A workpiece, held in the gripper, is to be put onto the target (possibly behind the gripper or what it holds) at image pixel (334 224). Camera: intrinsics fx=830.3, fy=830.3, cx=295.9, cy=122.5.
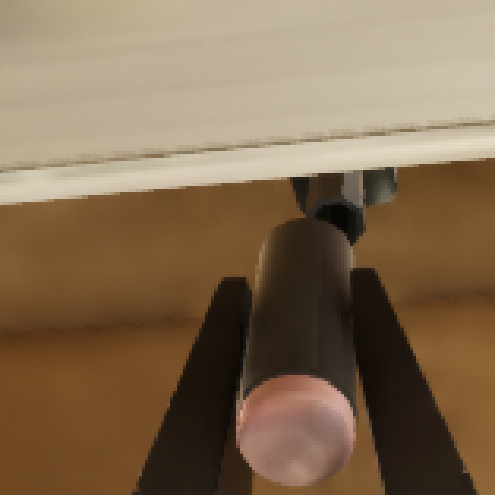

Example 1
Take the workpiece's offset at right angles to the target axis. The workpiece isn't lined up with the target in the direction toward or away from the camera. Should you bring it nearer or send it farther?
Farther
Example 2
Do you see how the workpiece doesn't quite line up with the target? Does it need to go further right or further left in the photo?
It needs to go further right.
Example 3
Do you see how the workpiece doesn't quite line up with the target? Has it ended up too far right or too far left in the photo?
It's ended up too far left.
